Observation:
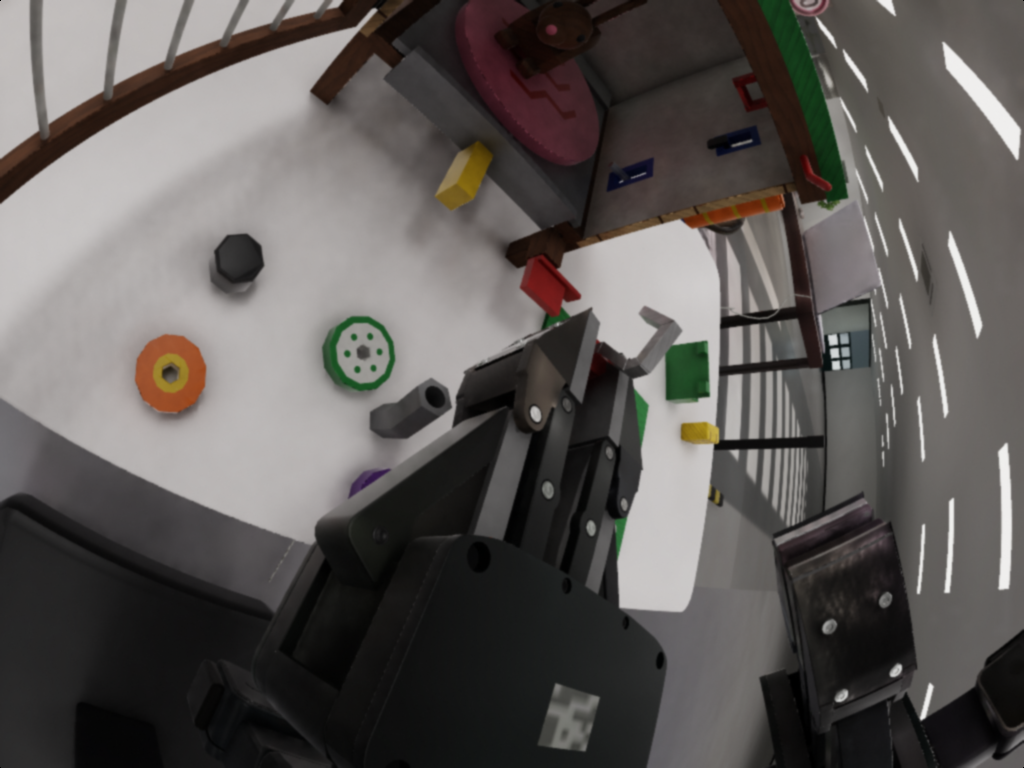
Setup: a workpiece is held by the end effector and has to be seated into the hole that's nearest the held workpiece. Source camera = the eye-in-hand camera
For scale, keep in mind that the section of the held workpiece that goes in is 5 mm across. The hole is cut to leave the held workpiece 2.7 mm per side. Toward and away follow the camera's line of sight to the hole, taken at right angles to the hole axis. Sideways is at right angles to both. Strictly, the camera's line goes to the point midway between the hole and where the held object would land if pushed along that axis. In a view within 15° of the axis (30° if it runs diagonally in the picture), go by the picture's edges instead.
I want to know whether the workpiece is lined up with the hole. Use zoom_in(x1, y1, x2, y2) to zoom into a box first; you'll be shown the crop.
zoom_in(380, 350, 490, 460)
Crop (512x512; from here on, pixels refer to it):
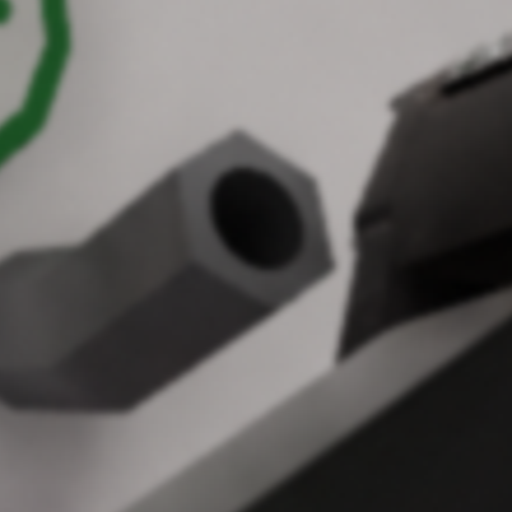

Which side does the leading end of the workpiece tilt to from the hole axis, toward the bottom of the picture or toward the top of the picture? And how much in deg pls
Hard to tell from this view: probably between 30 degrees up and 0 degrees. A closer look or another angle would help.

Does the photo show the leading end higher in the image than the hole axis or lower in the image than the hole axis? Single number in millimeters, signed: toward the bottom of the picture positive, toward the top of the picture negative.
7.5

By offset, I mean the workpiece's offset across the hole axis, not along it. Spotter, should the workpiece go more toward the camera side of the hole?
Yes

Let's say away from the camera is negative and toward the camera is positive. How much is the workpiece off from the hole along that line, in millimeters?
-6.8 mm

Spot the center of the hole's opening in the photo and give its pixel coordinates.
(257, 218)

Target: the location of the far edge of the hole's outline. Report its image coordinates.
(291, 195)

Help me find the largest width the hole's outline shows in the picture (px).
112 px

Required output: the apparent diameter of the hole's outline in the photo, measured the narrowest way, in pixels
82 px

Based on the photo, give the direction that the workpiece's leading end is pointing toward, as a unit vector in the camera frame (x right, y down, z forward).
[-0.71, 0.25, 0.66]

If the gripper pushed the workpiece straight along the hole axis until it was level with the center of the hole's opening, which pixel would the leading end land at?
(346, 253)
